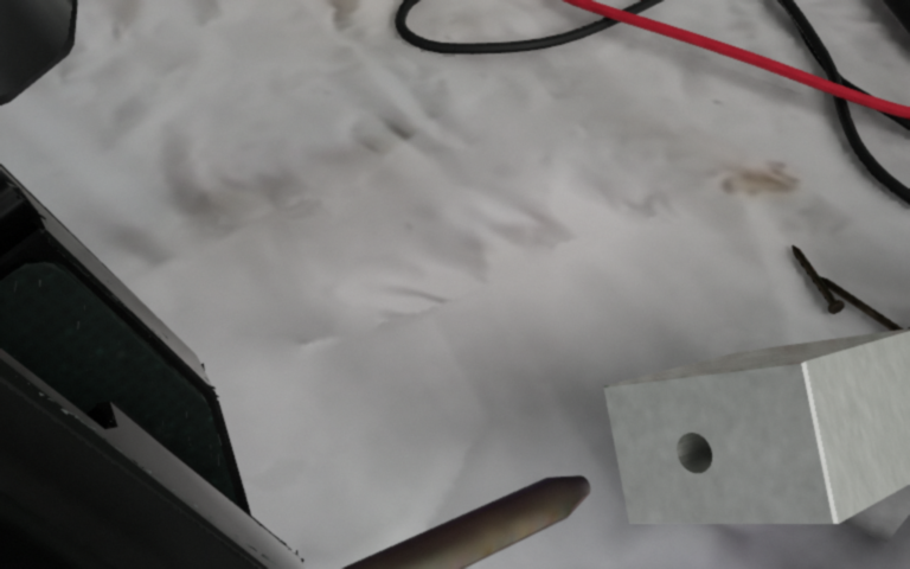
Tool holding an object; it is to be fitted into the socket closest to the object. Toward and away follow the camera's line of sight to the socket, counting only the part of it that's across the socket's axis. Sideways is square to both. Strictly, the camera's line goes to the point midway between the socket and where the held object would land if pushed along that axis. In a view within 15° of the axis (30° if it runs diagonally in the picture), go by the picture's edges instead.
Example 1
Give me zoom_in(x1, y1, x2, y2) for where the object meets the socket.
zoom_in(360, 89, 840, 569)
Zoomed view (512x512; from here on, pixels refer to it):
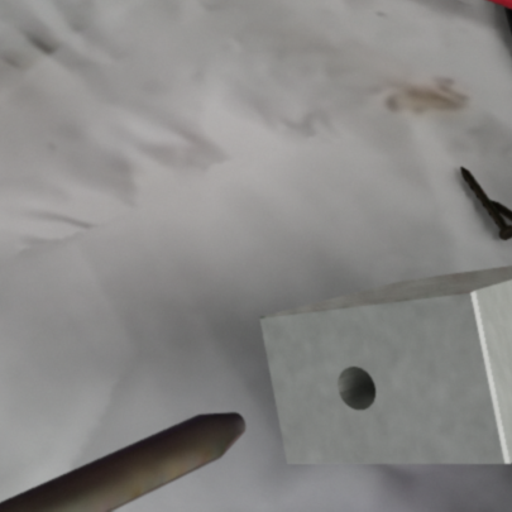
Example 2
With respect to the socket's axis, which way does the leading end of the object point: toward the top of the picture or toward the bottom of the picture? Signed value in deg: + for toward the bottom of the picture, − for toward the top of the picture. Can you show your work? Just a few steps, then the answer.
Leading end at [237, 423]
20 mm back along its center line: [123, 475]
If it were straight, that would be at [129, 462]
The difference has a component of 11.2 px toward the bottom of the picture
At about 8.84 px/mm, that's 11.2 / 8.84 = 1.3 mm
Its back end leans asin(1.3 / 20) = 4° that way, so its leading end points toward the top of the picture
Answer: -4
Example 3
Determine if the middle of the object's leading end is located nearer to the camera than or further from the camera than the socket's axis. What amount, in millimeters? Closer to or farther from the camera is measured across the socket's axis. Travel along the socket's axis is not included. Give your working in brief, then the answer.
Leading end at [237, 423], socket at [356, 388]
Gap along the axis ≈ 32.7 mm
Pushed straight in, it lands at [372, 375]
Its miss has a component of 20.2 px nearer to the camera
Scale that way ≈ 5.54 px/mm
Offset = 20.2 / 5.54 = 3.6 mm
Answer: Nearer, 3.6 mm
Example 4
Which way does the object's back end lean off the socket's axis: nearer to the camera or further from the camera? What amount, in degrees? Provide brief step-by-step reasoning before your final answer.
Leading end at [237, 423]
20 mm back along its center line: [123, 475]
If it were straight, that would be at [129, 462]
The difference has a component of 10.6 px further from the camera
At about 5.82 px/mm, that's 10.6 / 5.82 = 1.8 mm
Its back end leans asin(1.8 / 20) = 5° that way, so its leading end points nearer to the camera
Answer: Further, 5 deg
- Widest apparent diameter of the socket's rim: 45 px
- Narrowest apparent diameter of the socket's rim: 36 px
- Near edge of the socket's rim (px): [373, 382]
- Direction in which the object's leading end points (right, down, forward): [0.74, -0.18, 0.65]
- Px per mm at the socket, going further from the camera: 5.5
